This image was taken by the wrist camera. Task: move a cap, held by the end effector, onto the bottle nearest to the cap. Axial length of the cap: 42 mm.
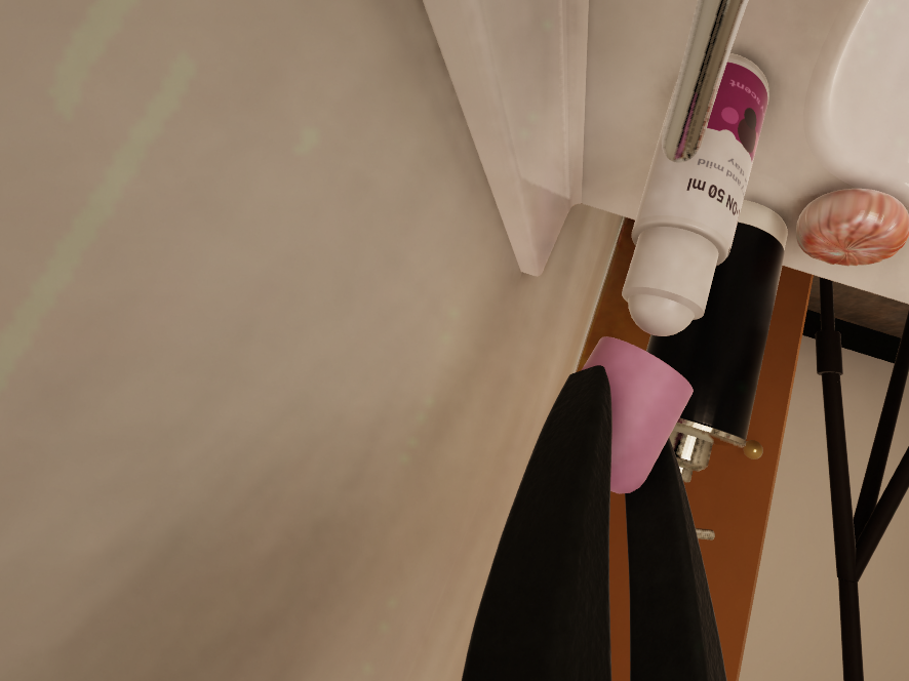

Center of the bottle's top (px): (653, 333)
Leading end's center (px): (645, 365)
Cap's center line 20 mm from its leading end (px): (616, 415)
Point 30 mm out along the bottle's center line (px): (630, 416)
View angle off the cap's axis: 77.3°
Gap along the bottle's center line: 12 mm
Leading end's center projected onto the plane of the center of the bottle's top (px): (654, 334)
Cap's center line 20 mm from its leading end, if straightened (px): (629, 421)
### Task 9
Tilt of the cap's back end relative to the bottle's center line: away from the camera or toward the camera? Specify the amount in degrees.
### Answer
Toward, 3.8°
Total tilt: 14.3°
